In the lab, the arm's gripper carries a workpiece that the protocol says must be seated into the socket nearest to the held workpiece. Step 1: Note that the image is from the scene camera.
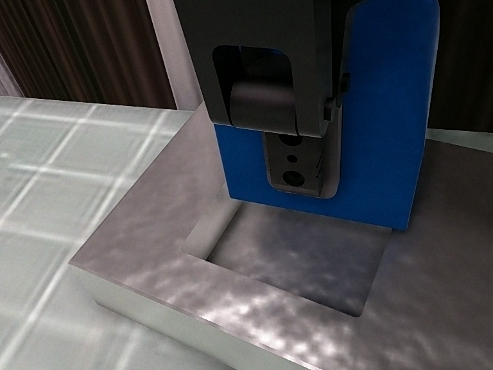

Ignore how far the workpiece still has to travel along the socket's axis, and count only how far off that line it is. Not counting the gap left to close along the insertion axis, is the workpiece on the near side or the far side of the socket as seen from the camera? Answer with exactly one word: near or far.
far

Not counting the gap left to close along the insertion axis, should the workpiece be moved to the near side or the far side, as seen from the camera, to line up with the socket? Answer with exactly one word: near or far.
near

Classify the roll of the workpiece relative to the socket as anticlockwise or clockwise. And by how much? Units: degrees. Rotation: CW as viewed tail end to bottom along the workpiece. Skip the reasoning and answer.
Anticlockwise, 8°

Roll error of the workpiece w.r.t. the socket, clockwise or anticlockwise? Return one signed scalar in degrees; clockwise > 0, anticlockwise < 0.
-8

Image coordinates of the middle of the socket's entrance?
x=299, y=209

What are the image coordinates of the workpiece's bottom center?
x=331, y=151

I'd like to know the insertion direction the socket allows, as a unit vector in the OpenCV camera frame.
[0.12, 0.67, 0.73]

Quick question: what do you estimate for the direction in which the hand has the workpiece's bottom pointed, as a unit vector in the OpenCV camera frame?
[0.12, 0.67, 0.73]

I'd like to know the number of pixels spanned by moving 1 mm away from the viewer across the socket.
2.1

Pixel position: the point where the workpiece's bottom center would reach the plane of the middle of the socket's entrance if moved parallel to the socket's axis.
x=331, y=161
